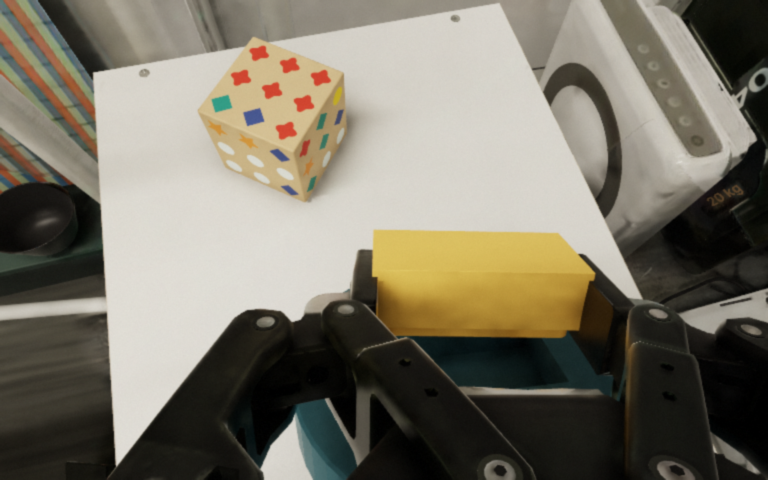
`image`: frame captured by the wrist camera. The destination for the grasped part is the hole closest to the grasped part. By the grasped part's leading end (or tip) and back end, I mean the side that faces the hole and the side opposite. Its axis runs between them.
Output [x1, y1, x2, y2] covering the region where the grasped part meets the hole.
[260, 80, 660, 480]
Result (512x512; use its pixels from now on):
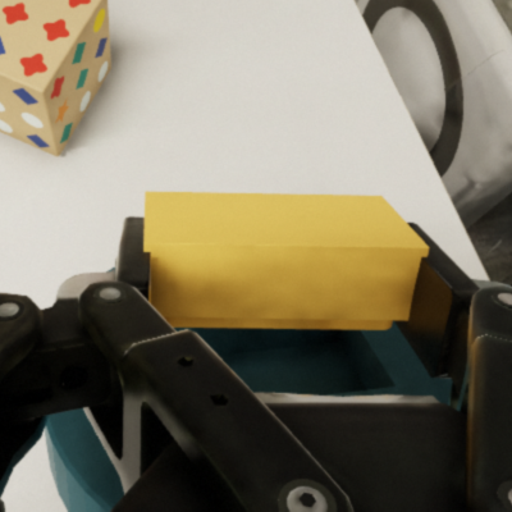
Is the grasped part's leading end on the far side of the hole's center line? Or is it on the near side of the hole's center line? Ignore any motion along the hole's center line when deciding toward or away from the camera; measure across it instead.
Near side
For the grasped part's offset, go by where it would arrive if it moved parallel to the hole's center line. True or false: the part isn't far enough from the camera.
True
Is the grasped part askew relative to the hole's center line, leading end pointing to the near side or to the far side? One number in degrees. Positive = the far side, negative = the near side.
-8.3
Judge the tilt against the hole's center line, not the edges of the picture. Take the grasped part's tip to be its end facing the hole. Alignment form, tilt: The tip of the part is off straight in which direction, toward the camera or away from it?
The tip is off straight by 8.3° toward the camera.
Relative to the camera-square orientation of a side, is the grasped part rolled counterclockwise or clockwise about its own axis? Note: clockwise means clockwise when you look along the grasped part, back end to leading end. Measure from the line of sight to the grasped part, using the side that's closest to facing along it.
Counterclockwise
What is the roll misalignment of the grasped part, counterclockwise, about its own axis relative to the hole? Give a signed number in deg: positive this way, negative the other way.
-8.2
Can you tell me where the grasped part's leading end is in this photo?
(266, 300)
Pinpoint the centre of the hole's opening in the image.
(260, 356)
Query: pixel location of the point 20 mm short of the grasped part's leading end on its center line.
(273, 231)
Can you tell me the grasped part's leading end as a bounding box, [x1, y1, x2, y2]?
[153, 274, 395, 331]
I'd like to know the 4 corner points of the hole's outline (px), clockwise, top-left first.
(138, 329), (345, 307), (395, 386), (154, 416)
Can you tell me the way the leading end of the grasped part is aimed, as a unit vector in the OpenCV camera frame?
[-0.02, 0.92, 0.38]
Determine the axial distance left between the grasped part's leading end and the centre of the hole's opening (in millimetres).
21.9 mm
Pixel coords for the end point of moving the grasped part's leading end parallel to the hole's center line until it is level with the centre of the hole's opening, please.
(259, 362)
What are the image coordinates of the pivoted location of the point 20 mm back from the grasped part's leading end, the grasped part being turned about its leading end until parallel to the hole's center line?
(273, 236)
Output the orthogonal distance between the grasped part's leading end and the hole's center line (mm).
2.5 mm
